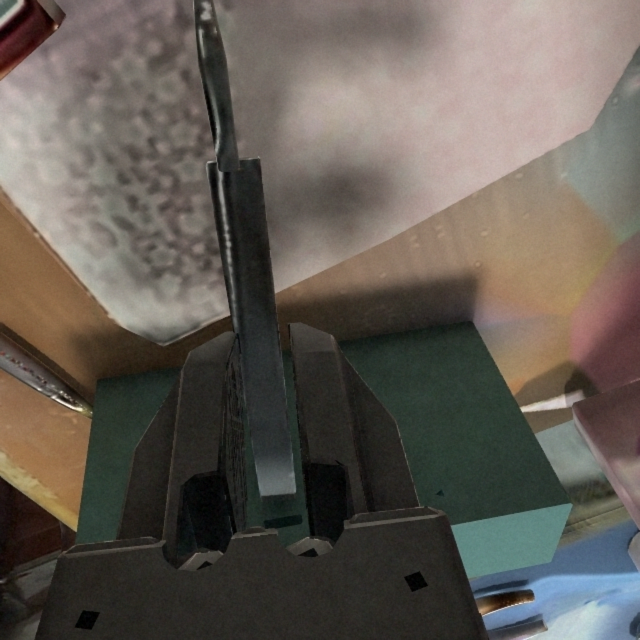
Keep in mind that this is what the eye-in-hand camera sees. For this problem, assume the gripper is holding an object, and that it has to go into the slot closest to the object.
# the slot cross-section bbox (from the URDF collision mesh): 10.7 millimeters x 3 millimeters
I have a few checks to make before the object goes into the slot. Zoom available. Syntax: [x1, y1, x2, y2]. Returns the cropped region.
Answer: [170, 420, 360, 610]
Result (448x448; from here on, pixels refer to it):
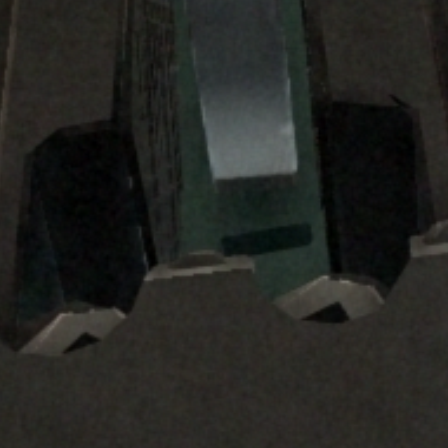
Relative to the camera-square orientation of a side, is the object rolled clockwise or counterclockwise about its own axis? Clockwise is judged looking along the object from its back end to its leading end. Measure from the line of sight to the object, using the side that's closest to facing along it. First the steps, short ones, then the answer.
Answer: Across its leading end, its midline runs from (215, 189) to (299, 181)
Square to the camera, that would run from (215, 192) to (299, 178)
So it's rolled about 5° clockwise
Answer: Clockwise
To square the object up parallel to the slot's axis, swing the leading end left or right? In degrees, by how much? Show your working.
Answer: Leading end at (257, 185)
20 mm back along its center line: (241, 68)
If it were straight, that would be at (239, 78)
The difference has a component of 3.3 px right
At about 9.5 px/mm, that's 3.3 / 9.5 = 0.3 mm
Its back end leans asin(0.3 / 20) = 1° that way, so its leading end points left
Answer: 1° right
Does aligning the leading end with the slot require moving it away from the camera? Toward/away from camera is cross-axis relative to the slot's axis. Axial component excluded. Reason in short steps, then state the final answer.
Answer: Leading end at (257, 185), slot at (264, 241)
Gap along the axis ≈ 1.1 mm
Pushed straight in, it lands at (258, 191)
Its miss has a component of 50.4 px away from the camera
Scale that way ≈ 7.75 px/mm
Offset = 50.4 / 7.75 = 6.5 mm
Answer: No
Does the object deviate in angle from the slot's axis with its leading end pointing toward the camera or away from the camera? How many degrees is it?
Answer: 4° toward
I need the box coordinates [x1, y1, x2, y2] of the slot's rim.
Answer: [217, 222, 312, 260]
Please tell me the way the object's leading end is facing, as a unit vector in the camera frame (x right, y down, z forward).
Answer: [0.05, 0.80, 0.60]
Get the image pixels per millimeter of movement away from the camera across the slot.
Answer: 8.0
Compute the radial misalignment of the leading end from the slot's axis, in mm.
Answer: 6.5
